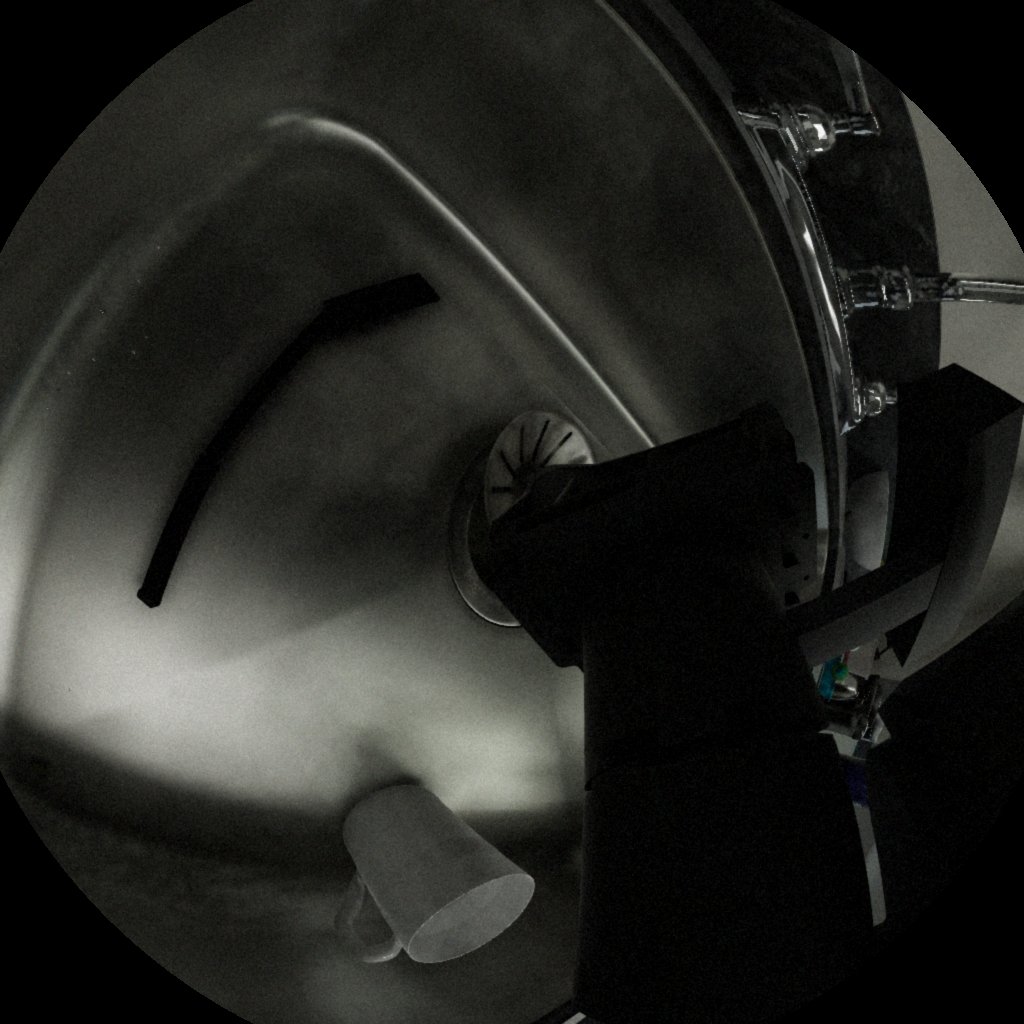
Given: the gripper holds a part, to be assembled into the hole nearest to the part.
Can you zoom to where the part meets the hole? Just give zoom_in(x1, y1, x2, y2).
zoom_in(270, 300, 740, 770)
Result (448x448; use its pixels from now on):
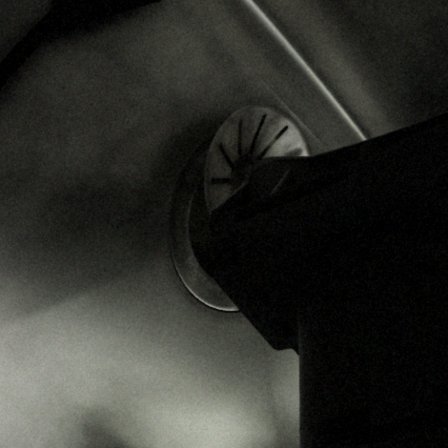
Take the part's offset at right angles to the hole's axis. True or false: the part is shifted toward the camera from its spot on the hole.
True
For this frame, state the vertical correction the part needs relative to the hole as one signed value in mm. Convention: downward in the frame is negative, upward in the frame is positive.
-24.3 mm
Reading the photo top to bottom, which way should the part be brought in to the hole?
Toward the bottom
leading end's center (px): (247,179)
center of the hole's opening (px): (251,221)
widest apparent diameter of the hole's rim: 194 px
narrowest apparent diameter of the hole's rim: 144 px
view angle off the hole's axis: 43.5°
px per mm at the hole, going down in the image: 1.6
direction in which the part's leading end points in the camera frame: [-0.65, -0.08, 0.76]
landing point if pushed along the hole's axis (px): (237,178)
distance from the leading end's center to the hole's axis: 28.8 mm
